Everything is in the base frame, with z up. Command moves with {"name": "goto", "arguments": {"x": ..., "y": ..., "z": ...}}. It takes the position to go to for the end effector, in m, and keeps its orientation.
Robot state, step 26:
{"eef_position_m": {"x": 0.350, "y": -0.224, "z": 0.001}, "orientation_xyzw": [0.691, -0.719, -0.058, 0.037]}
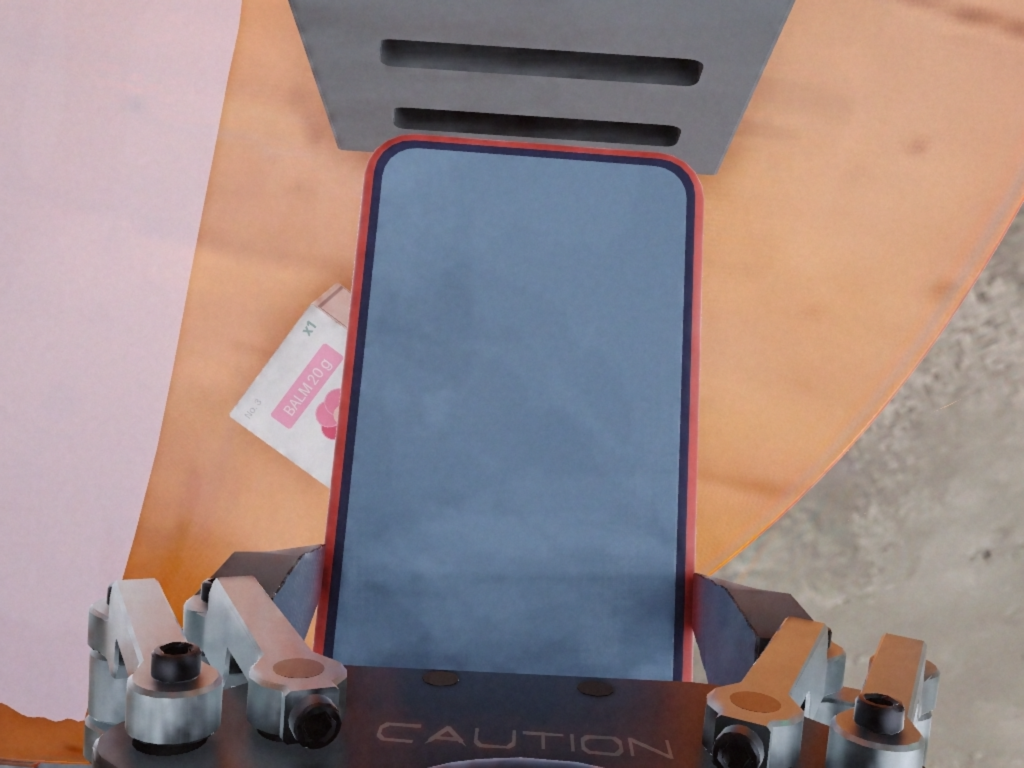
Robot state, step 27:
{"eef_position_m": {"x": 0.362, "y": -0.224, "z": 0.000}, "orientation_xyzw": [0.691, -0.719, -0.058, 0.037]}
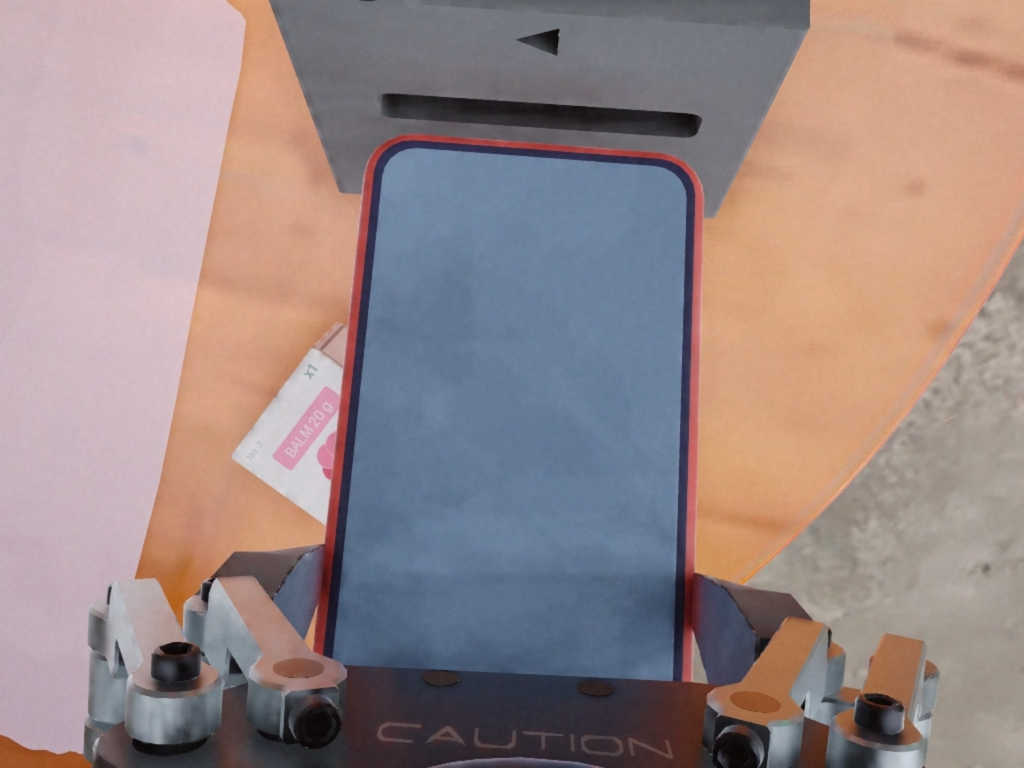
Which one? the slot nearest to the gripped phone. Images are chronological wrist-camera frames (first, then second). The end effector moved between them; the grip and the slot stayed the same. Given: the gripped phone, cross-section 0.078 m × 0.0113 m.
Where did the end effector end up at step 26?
{"x": 0.350, "y": -0.224, "z": 0.001}
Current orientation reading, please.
[0.691, -0.719, -0.058, 0.037]
